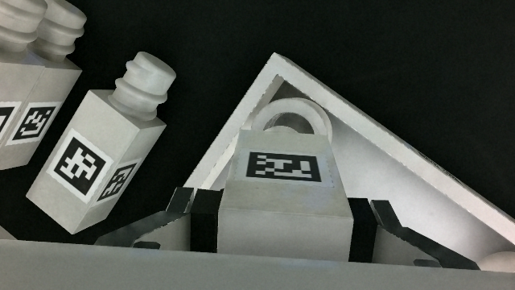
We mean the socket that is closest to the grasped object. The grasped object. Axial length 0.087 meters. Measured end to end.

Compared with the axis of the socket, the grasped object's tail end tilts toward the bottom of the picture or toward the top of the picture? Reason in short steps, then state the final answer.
Leading end at (280, 149)
50 mm back along its center line: (280, 202)
If it were straight, that would be at (251, 168)
The difference has a component of 34.4 px toward the bottom of the picture
At about 3.27 px/mm, that's 34.4 / 3.27 = 10.5 mm
Its tail end leans asin(10.5 / 50) = 12° that way, so its leading end points toward the top of the picture
Answer: Down

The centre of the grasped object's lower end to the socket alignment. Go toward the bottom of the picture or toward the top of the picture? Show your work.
Leading end at (280, 149), socket at (289, 140)
Gap along the axis ≈ 4.8 mm
Pushed straight in, it lands at (282, 147)
Its miss has a component of 7.0 px toward the bottom of the picture
Scale that way ≈ 2.44 px/mm
Offset = 7.0 / 2.44 = 2.9 mm
Answer: Up

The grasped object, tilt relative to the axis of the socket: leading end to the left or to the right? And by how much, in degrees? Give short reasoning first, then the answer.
Leading end at (280, 149)
50 mm back along its center line: (280, 202)
If it were straight, that would be at (251, 168)
The difference has a component of 28.4 px to the right
At about 3.25 px/mm, that's 28.4 / 3.25 = 8.7 mm
Its tail end leans asin(8.7 / 50) = 10° that way, so its leading end points to the left
Answer: 10° left
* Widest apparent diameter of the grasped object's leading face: 50 px
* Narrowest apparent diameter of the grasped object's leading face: 47 px
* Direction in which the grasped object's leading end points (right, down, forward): [0.04, -0.31, 0.95]
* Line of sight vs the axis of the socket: 11°
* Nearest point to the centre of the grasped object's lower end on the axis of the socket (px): (287, 142)
